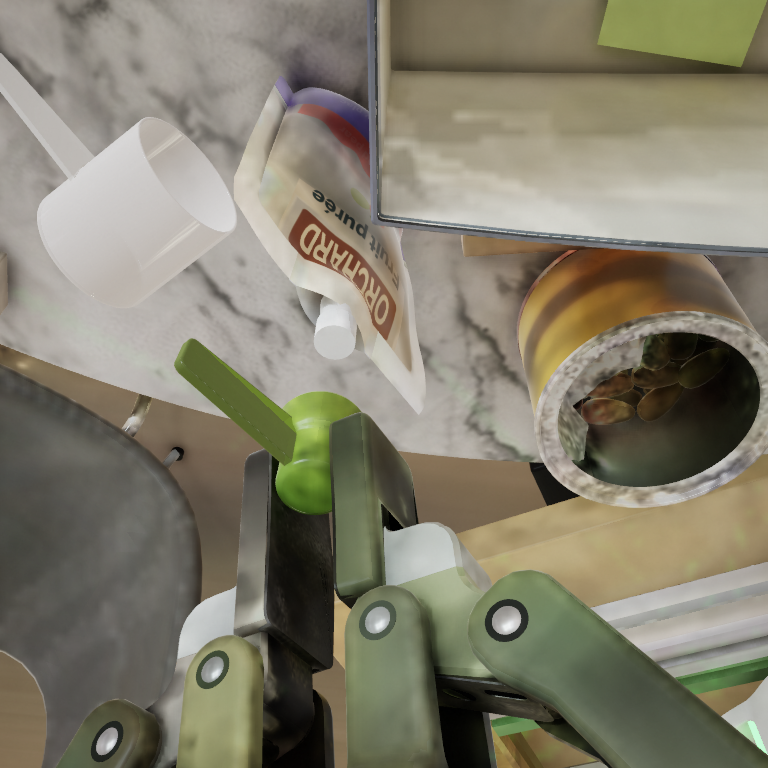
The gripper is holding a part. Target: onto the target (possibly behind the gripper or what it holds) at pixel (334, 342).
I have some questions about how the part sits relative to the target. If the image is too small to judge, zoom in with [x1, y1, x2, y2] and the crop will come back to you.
[150, 210, 490, 550]
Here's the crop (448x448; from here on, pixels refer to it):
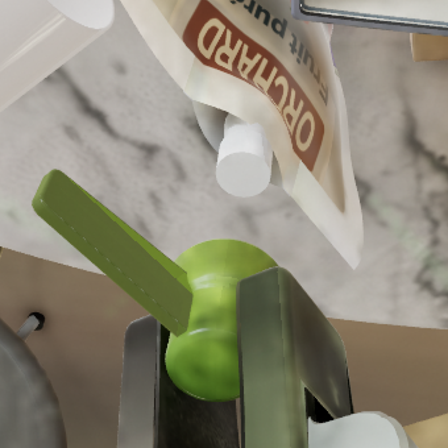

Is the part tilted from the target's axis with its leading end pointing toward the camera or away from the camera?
Away

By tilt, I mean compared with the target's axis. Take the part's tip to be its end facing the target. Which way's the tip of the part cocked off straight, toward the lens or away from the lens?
Away

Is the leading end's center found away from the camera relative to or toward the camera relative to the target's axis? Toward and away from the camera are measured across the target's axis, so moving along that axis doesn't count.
Toward

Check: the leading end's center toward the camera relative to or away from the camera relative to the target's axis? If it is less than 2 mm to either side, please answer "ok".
Toward

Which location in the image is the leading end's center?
[228, 280]

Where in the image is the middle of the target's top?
[242, 174]

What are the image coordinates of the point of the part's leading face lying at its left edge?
[171, 273]

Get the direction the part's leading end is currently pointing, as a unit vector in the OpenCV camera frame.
[0.02, -0.54, 0.84]

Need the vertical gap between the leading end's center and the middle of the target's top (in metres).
0.0338 m

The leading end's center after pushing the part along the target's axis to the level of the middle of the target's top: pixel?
[241, 156]

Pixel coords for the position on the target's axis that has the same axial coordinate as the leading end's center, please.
[229, 300]
